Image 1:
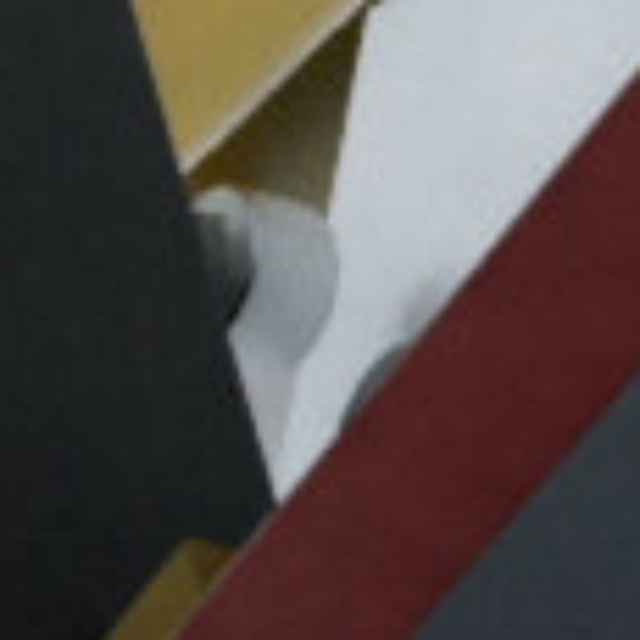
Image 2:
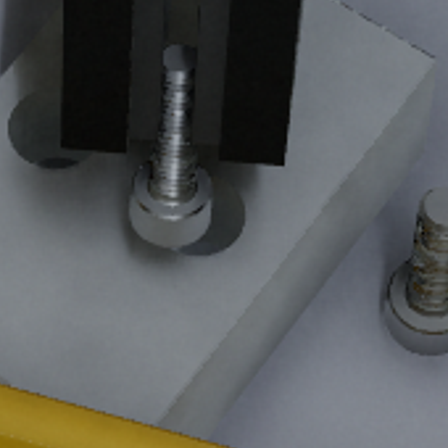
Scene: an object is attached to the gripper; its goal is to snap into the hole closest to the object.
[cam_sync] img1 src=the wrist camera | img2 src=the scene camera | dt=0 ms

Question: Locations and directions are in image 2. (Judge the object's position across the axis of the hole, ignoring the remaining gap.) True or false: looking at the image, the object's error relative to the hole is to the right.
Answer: False

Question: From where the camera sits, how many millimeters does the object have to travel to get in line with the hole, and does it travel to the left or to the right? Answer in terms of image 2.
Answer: 3.0 mm, to the right

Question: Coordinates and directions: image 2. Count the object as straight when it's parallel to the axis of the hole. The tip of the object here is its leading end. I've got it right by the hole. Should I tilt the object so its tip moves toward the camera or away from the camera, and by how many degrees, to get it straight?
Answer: Tip away from the camera, 9°

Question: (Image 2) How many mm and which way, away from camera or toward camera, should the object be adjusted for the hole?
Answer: 4.3 mm away from the camera.

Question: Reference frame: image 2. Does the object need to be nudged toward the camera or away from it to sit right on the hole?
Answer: Away from it
